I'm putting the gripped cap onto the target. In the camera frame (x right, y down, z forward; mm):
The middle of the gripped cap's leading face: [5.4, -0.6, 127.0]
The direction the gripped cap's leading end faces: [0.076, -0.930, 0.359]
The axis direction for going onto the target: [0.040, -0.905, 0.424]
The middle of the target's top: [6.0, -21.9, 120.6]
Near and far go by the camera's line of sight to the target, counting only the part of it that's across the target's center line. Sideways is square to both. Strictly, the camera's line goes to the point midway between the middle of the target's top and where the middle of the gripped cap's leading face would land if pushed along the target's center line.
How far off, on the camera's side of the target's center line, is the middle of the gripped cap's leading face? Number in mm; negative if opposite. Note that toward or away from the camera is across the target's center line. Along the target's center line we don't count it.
-14.9

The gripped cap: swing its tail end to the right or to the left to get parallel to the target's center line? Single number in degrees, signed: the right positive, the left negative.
+2

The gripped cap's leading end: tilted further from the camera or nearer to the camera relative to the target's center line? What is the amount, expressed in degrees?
nearer, 4 degrees

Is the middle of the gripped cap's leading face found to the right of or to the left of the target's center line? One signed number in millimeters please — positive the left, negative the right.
+0.4
